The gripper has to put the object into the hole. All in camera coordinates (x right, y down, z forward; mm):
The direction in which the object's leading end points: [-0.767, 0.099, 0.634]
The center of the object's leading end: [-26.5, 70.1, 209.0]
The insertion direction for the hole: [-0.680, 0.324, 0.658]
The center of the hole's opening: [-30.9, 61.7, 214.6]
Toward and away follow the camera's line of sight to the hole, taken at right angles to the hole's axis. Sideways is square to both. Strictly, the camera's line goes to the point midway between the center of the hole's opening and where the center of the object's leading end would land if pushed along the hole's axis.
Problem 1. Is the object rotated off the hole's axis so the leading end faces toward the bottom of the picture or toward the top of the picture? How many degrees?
up, 13°
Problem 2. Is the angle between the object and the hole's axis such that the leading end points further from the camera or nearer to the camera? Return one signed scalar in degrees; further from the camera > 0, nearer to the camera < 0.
-5
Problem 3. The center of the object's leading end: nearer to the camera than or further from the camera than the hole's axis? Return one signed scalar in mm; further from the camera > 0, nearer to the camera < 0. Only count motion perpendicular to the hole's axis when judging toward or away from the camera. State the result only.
0
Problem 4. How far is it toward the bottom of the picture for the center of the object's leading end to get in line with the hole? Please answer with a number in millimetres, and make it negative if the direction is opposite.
-10
